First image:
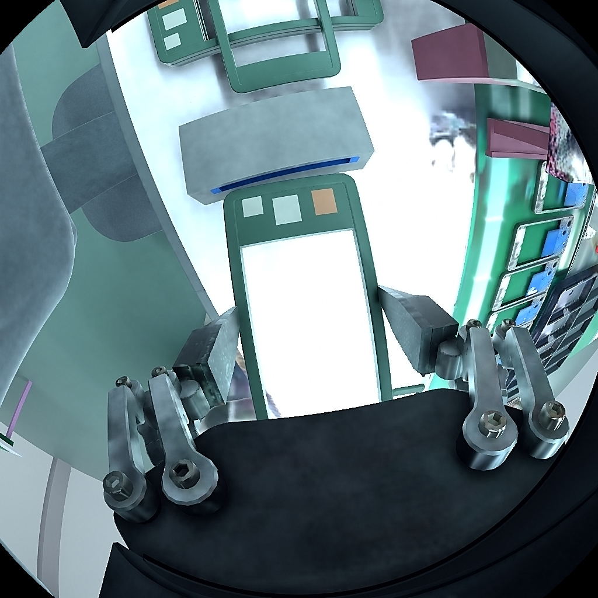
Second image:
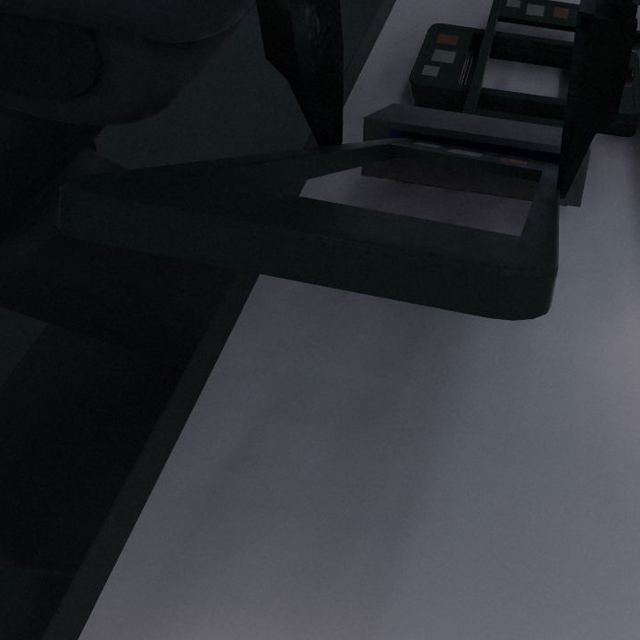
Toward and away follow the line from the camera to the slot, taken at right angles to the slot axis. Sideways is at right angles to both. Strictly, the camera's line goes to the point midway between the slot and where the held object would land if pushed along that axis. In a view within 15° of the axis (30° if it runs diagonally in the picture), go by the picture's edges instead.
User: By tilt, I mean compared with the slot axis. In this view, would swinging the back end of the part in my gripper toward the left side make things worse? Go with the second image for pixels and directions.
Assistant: Yes

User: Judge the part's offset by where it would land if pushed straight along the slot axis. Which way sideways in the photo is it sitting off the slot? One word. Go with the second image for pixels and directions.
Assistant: right

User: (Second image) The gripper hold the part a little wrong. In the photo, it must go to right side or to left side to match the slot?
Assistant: Left side

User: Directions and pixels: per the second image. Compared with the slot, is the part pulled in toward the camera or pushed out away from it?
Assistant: Pushed out

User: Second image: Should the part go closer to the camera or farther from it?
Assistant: Closer

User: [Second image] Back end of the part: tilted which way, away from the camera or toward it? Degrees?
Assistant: Toward the camera, 7.3°
